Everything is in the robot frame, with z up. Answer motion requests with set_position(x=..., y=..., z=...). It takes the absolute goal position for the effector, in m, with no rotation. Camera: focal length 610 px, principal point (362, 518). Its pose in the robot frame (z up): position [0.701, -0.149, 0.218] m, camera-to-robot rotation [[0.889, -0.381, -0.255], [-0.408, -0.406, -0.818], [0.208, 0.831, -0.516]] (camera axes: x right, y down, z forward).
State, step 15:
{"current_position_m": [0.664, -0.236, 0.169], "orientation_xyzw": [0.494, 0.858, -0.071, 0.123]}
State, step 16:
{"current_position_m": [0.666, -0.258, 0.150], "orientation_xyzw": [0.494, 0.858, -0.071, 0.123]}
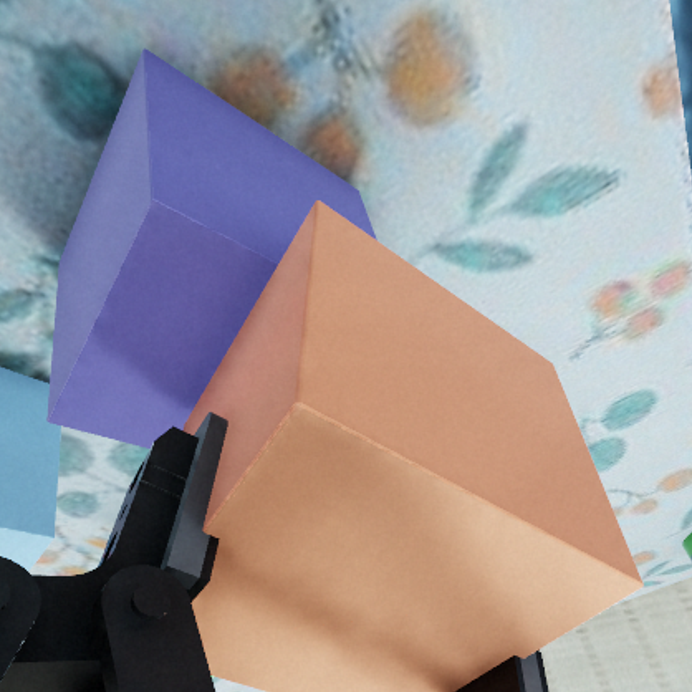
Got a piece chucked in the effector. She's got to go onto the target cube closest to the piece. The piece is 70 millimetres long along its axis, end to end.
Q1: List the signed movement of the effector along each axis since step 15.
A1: [0.002, -0.022, -0.019]
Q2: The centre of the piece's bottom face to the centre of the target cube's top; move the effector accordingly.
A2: set_position(x=0.636, y=-0.243, z=0.138)
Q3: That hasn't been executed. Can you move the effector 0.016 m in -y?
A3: set_position(x=0.666, y=-0.274, z=0.150)
